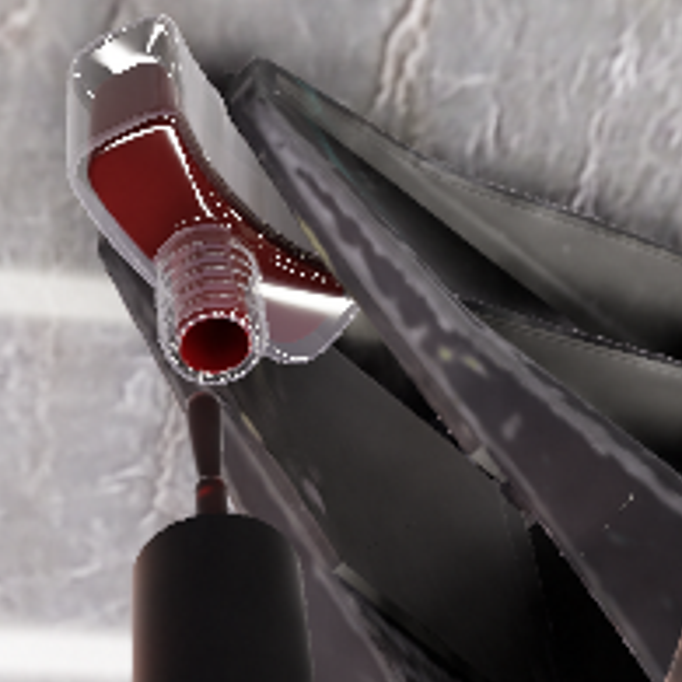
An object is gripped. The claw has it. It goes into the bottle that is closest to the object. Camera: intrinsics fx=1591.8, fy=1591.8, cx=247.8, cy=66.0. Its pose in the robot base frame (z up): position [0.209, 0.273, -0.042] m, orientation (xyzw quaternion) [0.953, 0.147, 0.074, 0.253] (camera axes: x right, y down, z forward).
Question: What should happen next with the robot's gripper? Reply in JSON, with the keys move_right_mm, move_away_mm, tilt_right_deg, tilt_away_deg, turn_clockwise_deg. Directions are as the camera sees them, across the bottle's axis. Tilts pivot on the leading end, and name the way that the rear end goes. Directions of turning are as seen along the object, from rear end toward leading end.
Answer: {"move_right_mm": 1.6, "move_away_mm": 0.1, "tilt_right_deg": 0, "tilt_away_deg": 5, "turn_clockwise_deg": 0}
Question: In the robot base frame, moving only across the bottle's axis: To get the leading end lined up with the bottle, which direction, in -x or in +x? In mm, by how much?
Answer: +x, 1.5 mm
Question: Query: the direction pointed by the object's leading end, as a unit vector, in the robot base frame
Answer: [0.03, -0.08, -1.00]
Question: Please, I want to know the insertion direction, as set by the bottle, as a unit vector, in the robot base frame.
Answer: [0.00, 0.00, -1.00]
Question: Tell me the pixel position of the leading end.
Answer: (203, 402)
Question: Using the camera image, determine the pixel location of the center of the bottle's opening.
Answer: (214, 346)
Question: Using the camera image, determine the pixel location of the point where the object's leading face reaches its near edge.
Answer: (202, 387)
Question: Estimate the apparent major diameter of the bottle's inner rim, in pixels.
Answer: 68 px
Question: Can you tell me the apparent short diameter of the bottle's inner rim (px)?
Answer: 52 px
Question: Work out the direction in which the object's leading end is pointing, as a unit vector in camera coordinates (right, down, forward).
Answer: [-0.06, -0.43, 0.90]
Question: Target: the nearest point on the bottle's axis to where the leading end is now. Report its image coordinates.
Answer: (219, 402)
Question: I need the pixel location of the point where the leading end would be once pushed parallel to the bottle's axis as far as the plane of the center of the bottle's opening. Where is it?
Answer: (200, 346)
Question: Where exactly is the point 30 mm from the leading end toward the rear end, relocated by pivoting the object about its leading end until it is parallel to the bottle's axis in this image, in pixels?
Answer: (218, 641)
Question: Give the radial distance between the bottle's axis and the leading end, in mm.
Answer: 1.6 mm
